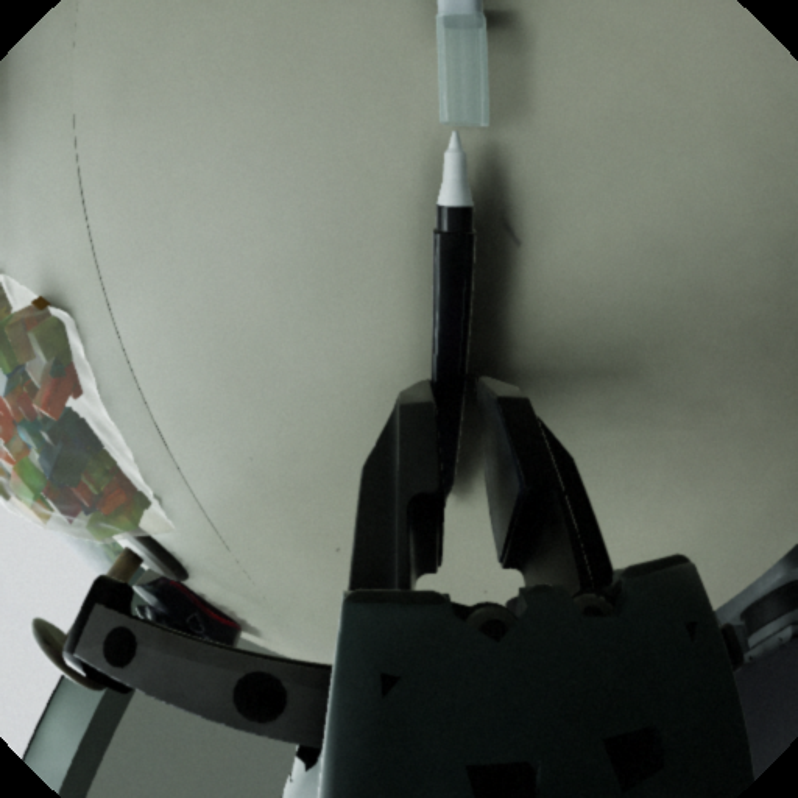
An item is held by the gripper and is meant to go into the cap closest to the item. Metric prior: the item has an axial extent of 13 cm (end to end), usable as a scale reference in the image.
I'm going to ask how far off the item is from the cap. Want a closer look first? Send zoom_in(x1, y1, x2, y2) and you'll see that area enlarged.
zoom_in(390, 100, 550, 260)
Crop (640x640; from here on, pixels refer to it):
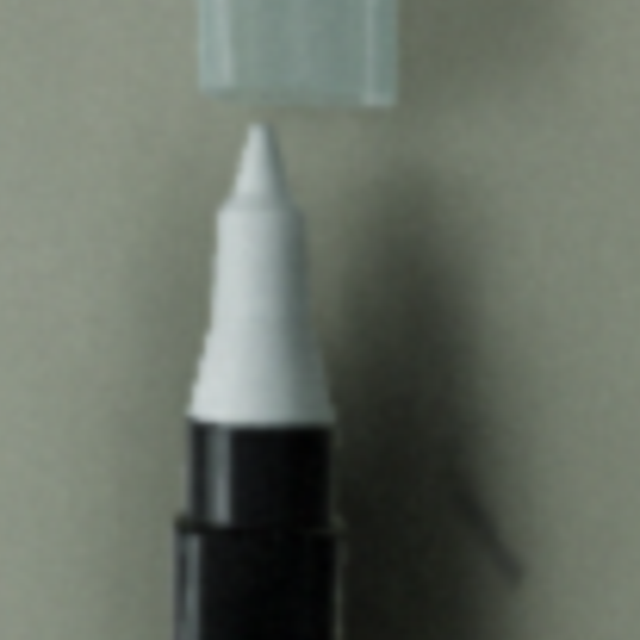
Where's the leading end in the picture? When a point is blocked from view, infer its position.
[262, 121]
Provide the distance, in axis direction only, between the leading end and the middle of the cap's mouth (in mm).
1.7 mm
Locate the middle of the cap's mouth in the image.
[300, 97]
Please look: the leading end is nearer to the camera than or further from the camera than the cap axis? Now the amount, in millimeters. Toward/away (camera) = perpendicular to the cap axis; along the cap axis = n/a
Hard to tell from this view: somewhere between 12.0 mm nearer and 3.0 mm further. I'd look again from closer, or from another side.
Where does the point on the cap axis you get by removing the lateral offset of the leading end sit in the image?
[300, 125]
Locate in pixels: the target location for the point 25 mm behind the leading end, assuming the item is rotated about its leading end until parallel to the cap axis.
[261, 545]
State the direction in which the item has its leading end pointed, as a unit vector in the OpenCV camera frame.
[-0.03, -0.79, -0.61]
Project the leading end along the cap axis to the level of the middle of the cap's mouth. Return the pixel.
[261, 92]
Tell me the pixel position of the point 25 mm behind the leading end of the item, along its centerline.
[259, 545]
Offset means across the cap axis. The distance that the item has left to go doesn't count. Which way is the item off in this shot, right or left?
It's off to the left.
